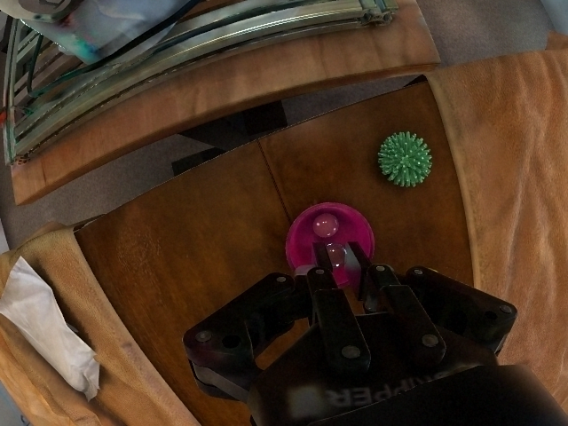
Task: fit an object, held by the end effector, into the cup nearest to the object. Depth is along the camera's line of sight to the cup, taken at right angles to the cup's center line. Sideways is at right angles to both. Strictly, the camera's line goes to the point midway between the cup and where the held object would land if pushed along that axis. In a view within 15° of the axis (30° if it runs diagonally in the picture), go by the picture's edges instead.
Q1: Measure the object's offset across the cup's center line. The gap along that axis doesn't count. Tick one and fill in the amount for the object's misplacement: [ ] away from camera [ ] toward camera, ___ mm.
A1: Away from camera, 3.1 mm

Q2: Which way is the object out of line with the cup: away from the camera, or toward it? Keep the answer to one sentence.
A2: It is out of line away from the camera.

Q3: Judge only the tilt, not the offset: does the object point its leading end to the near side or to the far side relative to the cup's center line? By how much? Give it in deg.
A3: 12 degrees to the near side

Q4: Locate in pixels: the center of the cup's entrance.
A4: (331, 248)

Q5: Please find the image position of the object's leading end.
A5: (333, 253)

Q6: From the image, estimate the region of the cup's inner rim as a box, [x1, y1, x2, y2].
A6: [289, 207, 371, 286]

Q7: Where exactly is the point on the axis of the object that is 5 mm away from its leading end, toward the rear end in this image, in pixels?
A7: (334, 257)

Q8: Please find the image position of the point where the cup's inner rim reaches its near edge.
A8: (313, 211)

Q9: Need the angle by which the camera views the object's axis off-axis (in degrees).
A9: 31

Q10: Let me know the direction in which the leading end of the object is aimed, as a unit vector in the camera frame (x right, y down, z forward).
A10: [-0.01, -0.34, 0.94]

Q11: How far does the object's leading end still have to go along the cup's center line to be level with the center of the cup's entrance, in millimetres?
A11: 2.3 mm

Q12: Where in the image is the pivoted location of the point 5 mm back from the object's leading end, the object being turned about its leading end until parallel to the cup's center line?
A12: (334, 256)

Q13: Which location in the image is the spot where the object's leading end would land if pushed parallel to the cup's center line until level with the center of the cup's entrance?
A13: (332, 252)
